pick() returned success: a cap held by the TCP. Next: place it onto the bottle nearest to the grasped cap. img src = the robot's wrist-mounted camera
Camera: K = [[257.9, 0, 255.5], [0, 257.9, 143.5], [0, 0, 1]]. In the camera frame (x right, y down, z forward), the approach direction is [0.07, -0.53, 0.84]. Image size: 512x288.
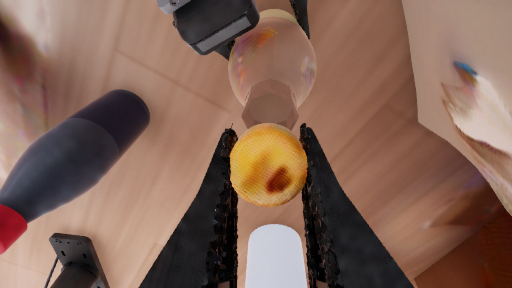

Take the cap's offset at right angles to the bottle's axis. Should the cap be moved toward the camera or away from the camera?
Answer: toward the camera
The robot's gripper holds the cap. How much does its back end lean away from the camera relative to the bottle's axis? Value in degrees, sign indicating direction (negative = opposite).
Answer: -19
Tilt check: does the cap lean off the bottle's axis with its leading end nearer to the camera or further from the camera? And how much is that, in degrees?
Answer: further, 19°
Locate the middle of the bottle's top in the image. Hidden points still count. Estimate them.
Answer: [269, 116]
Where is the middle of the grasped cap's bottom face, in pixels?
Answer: [268, 157]
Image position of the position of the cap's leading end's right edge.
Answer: [303, 158]
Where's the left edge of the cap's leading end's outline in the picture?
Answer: [233, 155]
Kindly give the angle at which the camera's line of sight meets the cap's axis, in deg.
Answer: 16°
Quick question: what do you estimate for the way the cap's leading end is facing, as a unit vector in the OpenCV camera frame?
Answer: [0.06, -0.22, 0.97]
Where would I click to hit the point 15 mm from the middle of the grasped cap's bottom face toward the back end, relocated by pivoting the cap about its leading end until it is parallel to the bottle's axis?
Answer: [267, 178]
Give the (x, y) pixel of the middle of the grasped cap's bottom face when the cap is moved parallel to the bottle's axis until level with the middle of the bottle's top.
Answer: [268, 144]
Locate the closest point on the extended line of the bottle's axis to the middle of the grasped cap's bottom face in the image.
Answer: [269, 127]
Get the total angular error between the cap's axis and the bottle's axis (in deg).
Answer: 19°
